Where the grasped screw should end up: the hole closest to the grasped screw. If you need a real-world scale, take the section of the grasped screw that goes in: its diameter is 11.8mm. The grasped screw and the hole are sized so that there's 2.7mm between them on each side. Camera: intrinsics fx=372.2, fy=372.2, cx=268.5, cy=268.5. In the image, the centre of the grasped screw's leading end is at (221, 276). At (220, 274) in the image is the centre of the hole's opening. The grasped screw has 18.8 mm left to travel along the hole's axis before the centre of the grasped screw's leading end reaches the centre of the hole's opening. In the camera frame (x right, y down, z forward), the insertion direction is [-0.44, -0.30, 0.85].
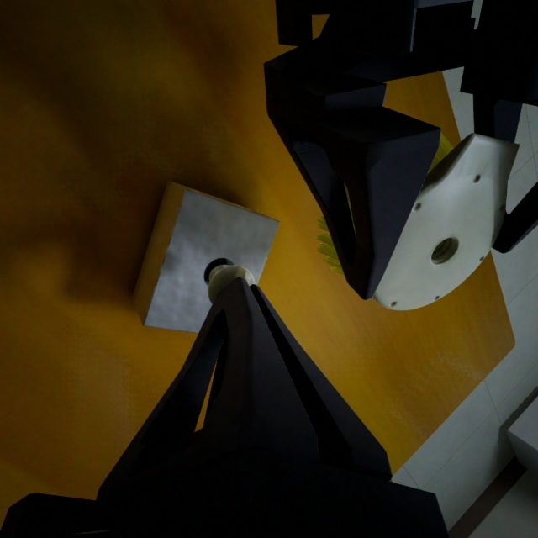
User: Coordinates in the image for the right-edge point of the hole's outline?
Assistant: (236, 271)
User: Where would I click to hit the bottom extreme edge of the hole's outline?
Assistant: (221, 290)
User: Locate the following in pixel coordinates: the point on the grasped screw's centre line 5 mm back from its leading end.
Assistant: (224, 280)
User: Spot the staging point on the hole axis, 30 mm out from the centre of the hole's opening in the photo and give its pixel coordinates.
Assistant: (243, 296)
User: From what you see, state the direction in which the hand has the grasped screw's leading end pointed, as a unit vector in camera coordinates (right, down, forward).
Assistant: [-0.41, -0.34, 0.85]
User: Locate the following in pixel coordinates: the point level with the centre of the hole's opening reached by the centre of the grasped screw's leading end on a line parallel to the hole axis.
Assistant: (208, 263)
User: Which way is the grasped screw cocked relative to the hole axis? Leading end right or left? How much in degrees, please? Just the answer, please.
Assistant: 2 degrees right
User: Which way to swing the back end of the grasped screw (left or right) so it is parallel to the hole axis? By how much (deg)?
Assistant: 2 degrees right
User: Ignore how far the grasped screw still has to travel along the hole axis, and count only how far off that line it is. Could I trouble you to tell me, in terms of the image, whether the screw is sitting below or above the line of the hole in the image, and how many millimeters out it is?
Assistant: Above, 6.4 mm
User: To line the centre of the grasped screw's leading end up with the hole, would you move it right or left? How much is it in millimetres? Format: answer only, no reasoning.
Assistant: 5.8 mm right
